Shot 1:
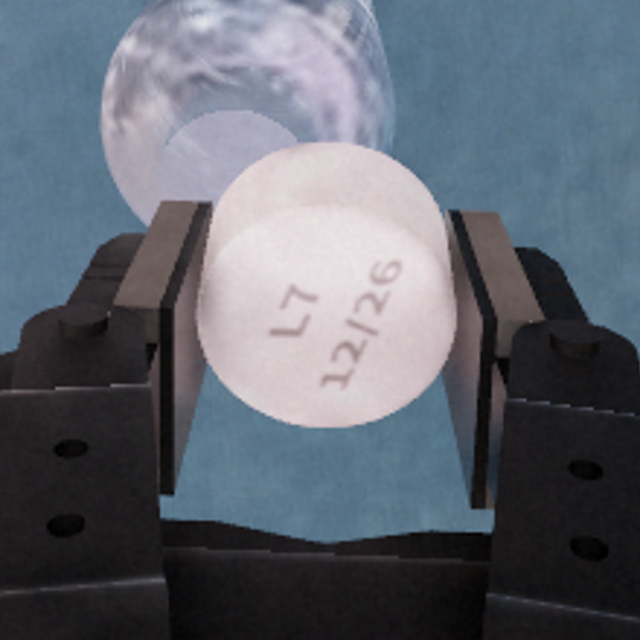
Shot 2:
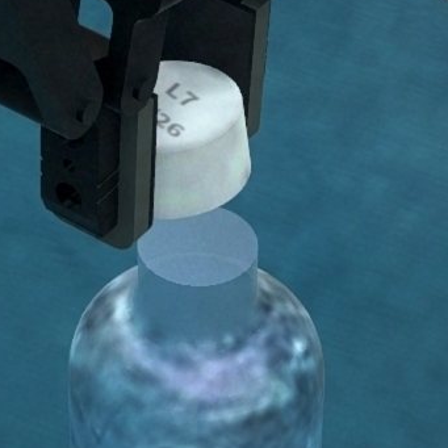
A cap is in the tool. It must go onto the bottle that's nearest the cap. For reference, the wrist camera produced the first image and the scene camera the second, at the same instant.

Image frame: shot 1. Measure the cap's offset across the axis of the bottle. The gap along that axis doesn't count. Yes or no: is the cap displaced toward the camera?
Yes

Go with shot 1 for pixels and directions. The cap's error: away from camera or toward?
Toward the camera.

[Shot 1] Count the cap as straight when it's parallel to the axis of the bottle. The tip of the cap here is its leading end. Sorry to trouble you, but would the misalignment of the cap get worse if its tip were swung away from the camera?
No

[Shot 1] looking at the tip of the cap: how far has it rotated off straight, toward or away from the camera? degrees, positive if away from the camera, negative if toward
-8°

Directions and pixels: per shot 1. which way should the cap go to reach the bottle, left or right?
left

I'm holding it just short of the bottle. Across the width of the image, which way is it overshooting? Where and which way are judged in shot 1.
To the right.

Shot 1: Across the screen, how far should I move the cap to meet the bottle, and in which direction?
14.2 mm to the left
